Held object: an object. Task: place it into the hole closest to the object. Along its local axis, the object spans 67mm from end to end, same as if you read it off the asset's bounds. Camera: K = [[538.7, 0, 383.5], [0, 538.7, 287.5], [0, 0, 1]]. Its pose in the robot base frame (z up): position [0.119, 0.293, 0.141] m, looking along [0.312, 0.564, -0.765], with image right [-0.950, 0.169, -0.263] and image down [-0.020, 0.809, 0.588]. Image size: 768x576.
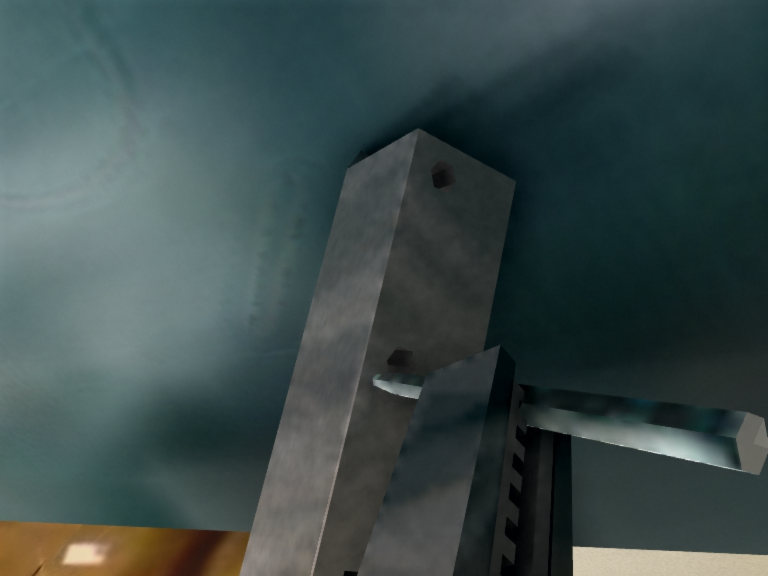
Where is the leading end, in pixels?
(377, 380)
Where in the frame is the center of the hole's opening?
(401, 364)
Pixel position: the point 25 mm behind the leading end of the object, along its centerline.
(457, 393)
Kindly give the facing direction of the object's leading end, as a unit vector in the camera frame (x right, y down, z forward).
[-0.51, 0.07, 0.86]
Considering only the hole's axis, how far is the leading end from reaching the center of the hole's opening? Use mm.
1.6 mm
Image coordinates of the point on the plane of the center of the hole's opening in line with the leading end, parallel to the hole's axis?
(373, 379)
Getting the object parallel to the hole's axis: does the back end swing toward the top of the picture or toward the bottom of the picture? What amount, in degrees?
0.1° down
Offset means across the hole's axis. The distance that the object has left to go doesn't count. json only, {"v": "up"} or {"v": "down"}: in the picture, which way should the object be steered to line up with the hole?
{"v": "up"}
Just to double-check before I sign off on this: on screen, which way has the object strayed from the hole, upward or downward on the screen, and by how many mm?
Downward, 3.8 mm
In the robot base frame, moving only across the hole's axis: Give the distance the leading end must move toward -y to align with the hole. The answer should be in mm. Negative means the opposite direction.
-0.9
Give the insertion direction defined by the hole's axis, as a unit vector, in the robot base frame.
[0.75, 0.45, -0.49]
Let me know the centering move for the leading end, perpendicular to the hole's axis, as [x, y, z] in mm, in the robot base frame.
[-4.3, 0.9, -5.7]
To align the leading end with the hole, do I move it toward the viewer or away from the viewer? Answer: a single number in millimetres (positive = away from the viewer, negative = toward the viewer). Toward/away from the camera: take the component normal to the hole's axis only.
6.1
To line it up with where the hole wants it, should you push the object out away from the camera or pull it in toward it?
Push out
